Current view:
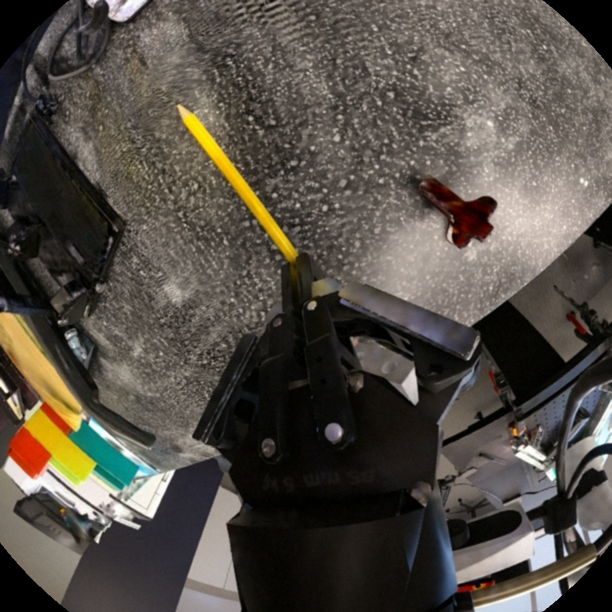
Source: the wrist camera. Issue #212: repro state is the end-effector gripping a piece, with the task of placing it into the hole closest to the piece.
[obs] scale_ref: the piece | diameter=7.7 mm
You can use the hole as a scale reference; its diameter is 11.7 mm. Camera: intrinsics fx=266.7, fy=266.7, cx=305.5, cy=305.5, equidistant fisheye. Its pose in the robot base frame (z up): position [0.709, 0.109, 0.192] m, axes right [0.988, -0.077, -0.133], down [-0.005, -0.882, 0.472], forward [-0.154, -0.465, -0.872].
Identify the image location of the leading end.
(354, 343)
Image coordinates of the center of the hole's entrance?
(357, 357)
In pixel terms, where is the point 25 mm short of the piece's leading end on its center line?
(338, 320)
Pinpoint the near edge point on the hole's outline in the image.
(359, 361)
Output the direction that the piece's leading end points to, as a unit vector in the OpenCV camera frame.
[0.54, 0.70, 0.47]
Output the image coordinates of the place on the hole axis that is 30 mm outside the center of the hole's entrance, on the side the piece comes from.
(336, 329)
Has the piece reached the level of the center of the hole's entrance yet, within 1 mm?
no
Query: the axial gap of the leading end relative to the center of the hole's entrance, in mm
13.8
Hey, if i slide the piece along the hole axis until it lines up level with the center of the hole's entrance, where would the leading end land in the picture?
(363, 356)
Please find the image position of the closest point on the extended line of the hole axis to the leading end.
(348, 345)
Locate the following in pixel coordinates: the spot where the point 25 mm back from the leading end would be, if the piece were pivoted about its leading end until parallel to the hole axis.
(336, 317)
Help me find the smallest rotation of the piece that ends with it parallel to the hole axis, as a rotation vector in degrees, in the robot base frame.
[-7, -4, 3]
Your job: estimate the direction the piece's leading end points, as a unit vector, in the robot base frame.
[0.46, -0.88, -0.15]
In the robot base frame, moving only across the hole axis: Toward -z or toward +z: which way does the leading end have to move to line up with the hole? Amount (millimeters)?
1.4 mm -z
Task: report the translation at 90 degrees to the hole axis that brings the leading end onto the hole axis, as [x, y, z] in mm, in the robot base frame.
[-4.4, -2.6, -1.4]
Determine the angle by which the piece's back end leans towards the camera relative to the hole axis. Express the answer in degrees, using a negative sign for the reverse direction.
+9
